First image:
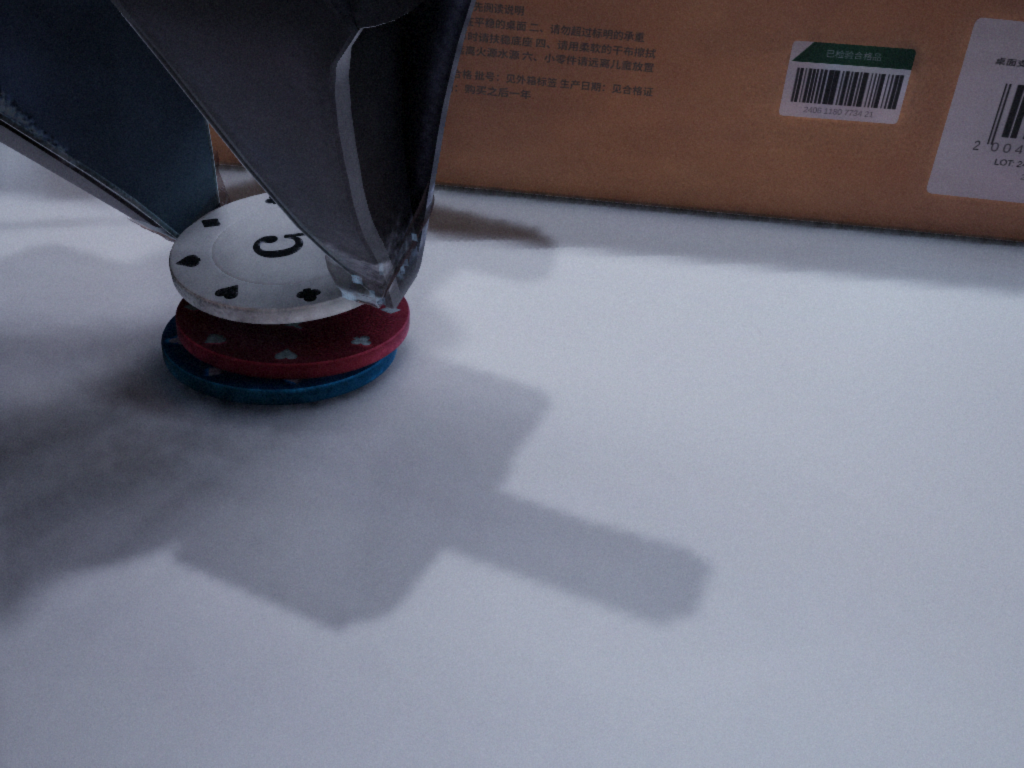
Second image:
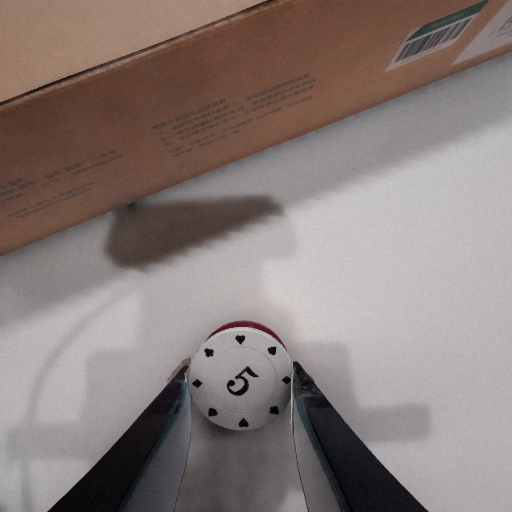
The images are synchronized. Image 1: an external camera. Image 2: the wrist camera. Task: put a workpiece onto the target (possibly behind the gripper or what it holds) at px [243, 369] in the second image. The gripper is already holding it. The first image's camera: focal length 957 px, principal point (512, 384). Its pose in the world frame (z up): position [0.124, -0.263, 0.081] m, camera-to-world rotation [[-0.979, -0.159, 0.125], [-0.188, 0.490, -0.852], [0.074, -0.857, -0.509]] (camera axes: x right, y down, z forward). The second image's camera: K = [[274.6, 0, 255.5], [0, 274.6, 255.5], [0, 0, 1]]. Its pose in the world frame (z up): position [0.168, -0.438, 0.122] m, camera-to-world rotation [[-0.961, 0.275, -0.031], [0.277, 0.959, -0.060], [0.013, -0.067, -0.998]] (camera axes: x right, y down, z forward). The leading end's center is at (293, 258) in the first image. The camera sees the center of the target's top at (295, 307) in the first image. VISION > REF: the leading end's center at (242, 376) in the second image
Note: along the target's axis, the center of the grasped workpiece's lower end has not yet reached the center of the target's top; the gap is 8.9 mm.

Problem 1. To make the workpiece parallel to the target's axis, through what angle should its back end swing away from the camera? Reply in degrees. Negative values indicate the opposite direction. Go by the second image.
-9.0

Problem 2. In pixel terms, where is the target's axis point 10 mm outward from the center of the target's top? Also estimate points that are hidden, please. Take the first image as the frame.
(292, 252)

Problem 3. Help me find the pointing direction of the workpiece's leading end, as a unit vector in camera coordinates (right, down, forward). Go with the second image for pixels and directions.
[-0.01, -0.09, 1.00]

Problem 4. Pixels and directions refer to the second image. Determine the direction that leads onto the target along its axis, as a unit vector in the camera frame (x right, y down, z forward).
[-0.01, 0.07, 1.00]

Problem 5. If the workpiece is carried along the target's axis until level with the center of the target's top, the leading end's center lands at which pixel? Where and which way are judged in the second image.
(242, 368)

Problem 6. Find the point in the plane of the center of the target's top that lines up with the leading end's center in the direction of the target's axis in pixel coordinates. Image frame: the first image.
(295, 306)

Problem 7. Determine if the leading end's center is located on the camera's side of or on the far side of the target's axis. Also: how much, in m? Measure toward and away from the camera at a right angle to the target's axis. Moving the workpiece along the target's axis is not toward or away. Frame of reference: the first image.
Far side, 0.0004 m

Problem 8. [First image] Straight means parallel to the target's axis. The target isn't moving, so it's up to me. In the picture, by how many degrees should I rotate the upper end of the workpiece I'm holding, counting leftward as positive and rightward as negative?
-6.0°

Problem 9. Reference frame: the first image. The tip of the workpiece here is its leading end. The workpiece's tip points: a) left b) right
b
